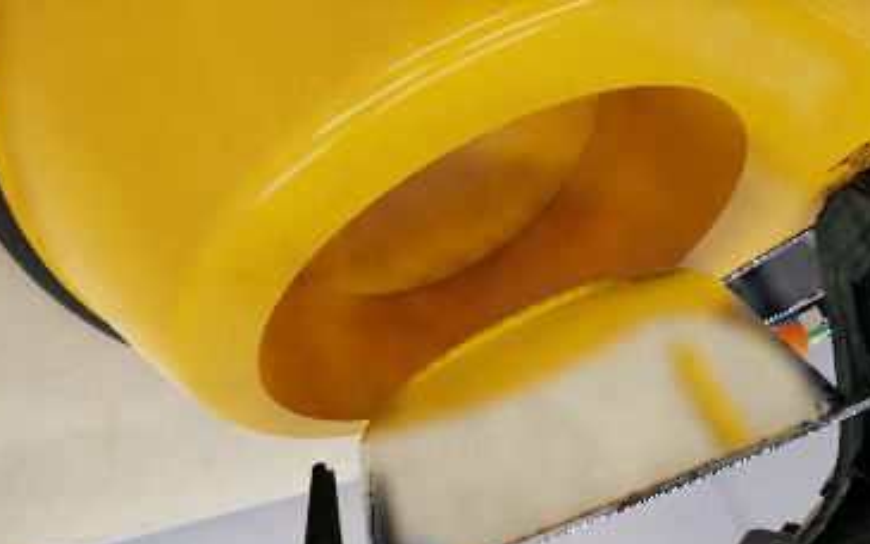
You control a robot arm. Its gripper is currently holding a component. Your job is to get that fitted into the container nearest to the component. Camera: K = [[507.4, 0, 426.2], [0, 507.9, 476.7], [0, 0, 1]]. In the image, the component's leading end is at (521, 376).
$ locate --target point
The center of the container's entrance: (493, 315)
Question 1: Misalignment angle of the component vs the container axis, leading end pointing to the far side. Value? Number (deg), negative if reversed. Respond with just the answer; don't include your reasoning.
-0.2
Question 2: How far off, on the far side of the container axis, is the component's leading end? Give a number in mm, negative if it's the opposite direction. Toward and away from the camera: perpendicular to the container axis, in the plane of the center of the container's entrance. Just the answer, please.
+11
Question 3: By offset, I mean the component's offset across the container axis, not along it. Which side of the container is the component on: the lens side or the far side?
the far side
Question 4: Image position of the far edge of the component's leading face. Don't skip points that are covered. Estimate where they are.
(534, 407)
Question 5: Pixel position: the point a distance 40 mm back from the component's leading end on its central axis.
(580, 505)
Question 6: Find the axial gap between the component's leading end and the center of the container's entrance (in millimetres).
16 mm
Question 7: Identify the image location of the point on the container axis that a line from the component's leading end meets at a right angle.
(516, 366)
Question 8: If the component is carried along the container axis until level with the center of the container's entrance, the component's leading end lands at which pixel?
(499, 328)
